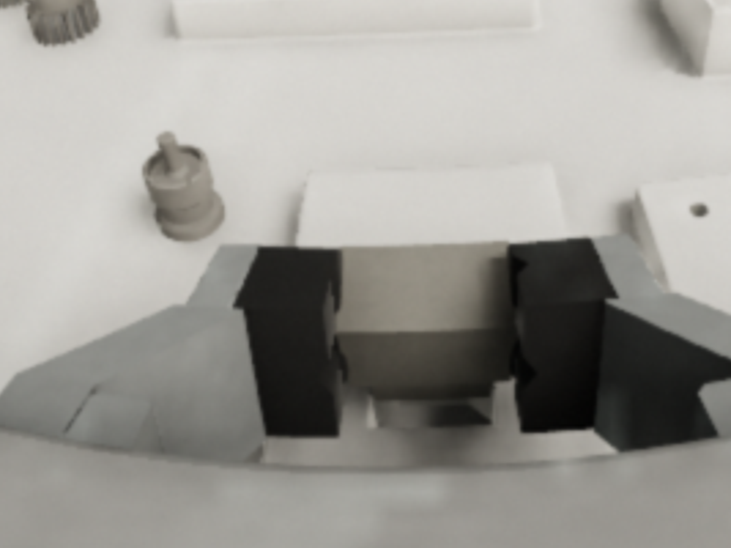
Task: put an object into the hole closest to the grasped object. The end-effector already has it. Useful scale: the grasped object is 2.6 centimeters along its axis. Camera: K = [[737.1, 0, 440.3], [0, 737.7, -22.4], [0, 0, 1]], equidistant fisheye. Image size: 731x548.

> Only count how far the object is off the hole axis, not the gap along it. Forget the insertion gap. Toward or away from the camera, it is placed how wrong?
Too far away from the camera
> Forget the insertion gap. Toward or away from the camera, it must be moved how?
Toward the camera
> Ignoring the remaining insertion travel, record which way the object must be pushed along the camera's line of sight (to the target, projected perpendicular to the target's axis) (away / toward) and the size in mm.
Toward, 2 mm
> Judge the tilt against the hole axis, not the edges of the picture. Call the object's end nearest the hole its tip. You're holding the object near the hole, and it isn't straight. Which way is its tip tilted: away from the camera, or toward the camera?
away
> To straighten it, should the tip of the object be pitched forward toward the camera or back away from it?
The tip should be pitched forward toward the camera.
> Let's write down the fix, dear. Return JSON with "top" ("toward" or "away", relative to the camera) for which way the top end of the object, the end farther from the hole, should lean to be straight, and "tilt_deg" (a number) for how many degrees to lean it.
{"top": "away", "tilt_deg": 8}
